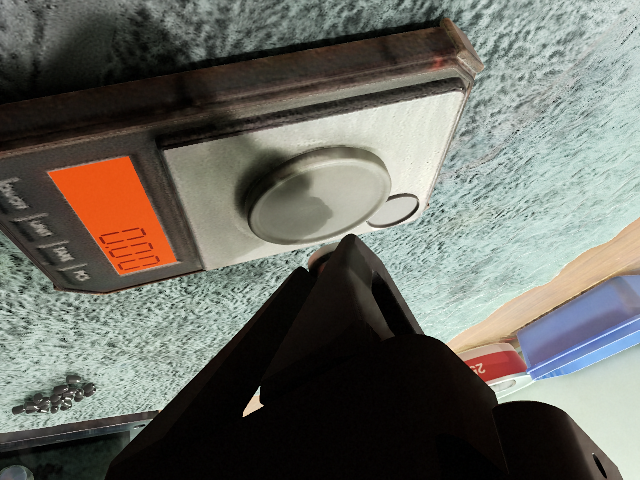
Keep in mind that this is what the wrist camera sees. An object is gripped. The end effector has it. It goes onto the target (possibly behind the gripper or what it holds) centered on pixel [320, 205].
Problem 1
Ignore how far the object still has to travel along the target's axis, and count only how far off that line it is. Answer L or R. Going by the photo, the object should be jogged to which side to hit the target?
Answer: R
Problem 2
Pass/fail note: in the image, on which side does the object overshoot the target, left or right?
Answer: Left
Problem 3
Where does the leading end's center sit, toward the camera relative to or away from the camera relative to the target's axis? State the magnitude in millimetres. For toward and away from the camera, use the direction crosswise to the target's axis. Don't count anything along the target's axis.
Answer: 2.6 mm away
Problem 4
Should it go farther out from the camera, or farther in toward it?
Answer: Farther in toward the camera, 2.6 mm.
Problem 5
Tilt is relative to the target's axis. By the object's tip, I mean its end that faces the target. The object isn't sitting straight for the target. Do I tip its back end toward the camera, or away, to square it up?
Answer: Away
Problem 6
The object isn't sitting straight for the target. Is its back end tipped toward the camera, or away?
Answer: Toward
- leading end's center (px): [334, 258]
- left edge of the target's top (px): [249, 229]
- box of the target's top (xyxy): [247, 157, 391, 244]
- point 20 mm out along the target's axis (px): [339, 262]
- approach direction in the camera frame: [-0.27, -0.85, 0.45]
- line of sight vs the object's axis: 57°
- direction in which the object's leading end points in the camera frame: [-0.24, -0.78, 0.58]
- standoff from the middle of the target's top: 17.1 mm
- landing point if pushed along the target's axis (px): [319, 210]
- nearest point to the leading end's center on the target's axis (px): [336, 253]
